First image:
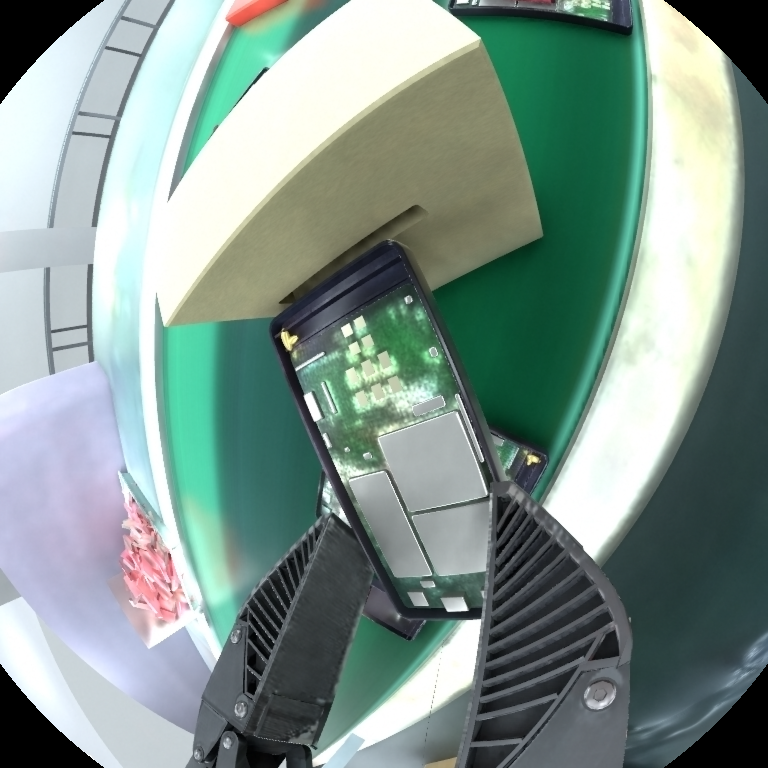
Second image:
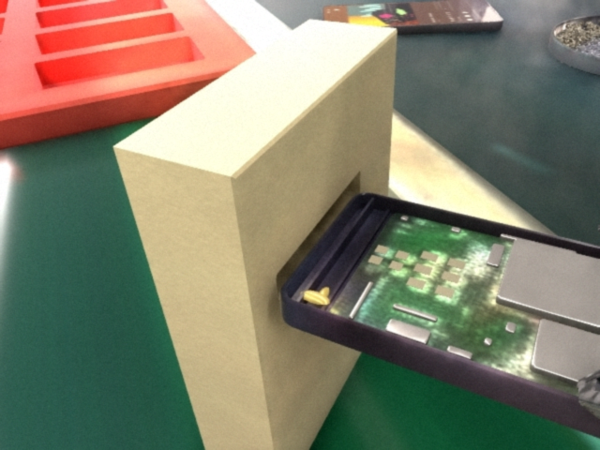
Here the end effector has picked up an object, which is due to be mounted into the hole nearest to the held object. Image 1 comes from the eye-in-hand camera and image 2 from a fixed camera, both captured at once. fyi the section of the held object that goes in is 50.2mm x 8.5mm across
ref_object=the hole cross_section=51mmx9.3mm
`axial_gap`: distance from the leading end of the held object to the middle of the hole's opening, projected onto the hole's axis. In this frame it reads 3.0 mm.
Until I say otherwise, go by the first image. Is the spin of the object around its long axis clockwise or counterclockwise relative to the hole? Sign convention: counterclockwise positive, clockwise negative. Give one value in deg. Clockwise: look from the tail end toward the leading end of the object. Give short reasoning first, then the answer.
Across its leading end, its midline runs from (276, 321) to (397, 238)
Matched to the hole, that would run from (278, 321) to (395, 237)
So it's rolled about 2° clockwise
Answer: -2
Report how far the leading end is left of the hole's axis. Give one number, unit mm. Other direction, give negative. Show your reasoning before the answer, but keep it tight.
Leading end at (328, 283), hole at (346, 260)
Gap along the axis ≈ 3.0 mm
Pushed straight in, it lands at (324, 274)
Its miss has a component of 25.5 px left
Scale that way ≈ 3.62 px/mm
Offset = 25.5 / 3.62 = 7.0 mm
Answer: 7.0
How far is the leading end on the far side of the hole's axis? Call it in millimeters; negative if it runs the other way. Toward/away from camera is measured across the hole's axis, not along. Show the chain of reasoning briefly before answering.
The first image: leading end at (328, 283), hole at (346, 260)
The second image: leading end at (320, 248), hole at (323, 230)
Let g be the gap along the axis, d the offset away from the first image's camera, and s the offset to the right in the first image
s ≈ -7.1 mm
In the first image it looks 4.1 mm out along the axis: 0.92 g + 0.39 d + 0.02 s = 4.1
In the second image it looks 4.9 mm across the axis (down is positive): 0.99 d - 0.16 s = 4.9
Solving: g = 3.0 mm, d = 3.8 mm
Answer: 3.8
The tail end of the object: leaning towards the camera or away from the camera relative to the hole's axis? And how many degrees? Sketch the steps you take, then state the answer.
Leading end at (328, 283)
50 mm back along its center line: (399, 450)
If it were straight, that would be at (397, 450)
The difference has a component of 0.2 px towards the camera
At about 0.73 px/mm, that's 0.2 / 0.73 = 0.3 mm
Its tail end leans asin(0.3 / 50) = 0° that way
Answer: 0°
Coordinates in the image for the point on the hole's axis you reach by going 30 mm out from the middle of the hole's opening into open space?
(388, 361)
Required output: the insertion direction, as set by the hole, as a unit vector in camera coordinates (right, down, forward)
[-0.38, -0.92, 0.01]
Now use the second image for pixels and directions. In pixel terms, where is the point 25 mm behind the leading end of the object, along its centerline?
(414, 275)
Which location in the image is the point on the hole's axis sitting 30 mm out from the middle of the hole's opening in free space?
(431, 260)
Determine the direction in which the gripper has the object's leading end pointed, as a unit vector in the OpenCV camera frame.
[-0.89, -0.24, 0.39]
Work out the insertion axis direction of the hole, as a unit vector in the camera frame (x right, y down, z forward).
[-0.88, -0.25, 0.40]
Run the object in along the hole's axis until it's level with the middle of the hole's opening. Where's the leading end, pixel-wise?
(310, 245)
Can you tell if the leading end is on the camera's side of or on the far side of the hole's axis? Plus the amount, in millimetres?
6.3 mm to the camera's side
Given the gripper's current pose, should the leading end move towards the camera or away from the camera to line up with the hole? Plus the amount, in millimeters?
6.3 mm away
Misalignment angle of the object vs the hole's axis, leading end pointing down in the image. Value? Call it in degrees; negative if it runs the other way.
0
